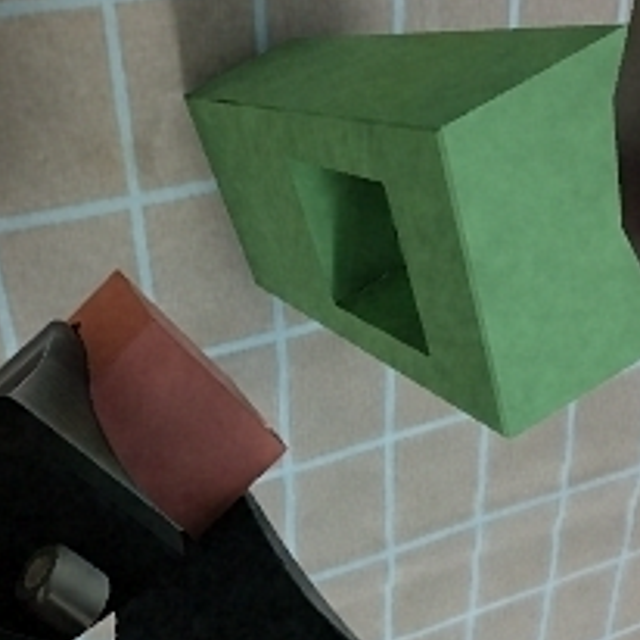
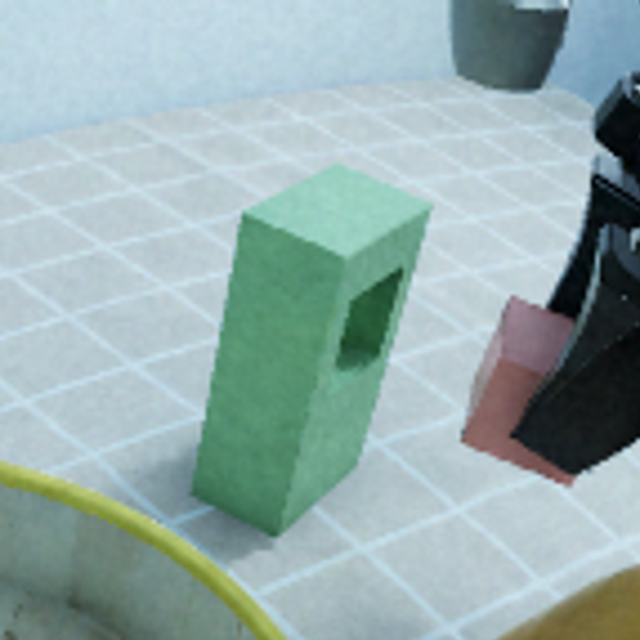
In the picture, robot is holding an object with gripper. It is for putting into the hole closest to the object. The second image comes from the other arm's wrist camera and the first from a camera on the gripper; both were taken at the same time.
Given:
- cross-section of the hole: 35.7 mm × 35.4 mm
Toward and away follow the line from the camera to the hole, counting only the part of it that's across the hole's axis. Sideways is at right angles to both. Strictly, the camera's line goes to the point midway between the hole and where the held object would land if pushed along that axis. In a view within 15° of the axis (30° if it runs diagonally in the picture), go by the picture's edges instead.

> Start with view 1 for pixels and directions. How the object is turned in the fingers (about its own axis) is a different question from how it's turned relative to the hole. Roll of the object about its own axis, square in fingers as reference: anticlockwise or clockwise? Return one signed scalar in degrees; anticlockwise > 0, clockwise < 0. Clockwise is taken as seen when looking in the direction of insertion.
+3
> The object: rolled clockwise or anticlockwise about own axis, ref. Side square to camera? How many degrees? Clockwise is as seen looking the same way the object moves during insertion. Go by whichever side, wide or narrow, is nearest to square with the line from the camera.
24 degrees clockwise
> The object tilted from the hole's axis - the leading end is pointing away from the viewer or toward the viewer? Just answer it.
Toward
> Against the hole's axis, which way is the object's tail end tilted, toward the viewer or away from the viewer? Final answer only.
Away
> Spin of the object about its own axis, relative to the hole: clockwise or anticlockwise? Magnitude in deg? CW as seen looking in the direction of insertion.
4 degrees anticlockwise
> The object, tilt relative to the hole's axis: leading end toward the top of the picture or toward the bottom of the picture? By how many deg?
15 degrees up
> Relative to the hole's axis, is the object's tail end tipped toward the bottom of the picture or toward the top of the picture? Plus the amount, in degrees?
15 degrees down
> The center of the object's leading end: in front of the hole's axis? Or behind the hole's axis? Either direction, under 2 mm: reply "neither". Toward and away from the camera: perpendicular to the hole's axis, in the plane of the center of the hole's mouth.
In front
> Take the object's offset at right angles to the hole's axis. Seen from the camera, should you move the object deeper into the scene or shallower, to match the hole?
Deeper
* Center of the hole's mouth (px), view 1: (355, 253)
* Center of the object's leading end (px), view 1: (199, 352)
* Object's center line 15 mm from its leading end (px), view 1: (140, 411)
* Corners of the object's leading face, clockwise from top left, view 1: (118, 265), (232, 378), (291, 450), (153, 316)
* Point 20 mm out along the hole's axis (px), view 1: (268, 303)
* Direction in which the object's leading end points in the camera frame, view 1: [0.71, -0.69, -0.12]
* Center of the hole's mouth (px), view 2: (366, 330)
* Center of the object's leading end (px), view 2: (484, 367)
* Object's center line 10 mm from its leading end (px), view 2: (517, 381)
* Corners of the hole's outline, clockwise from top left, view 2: (351, 300), (405, 263), (379, 357), (325, 399)
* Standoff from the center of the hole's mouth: 38 mm
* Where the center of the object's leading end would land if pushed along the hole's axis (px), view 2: (368, 309)
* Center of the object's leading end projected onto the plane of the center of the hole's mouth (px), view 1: (376, 251)
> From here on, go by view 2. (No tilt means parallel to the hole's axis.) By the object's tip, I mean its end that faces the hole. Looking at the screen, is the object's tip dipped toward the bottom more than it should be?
Yes
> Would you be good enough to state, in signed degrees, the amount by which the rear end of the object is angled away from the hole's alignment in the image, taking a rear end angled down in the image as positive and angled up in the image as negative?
-6°
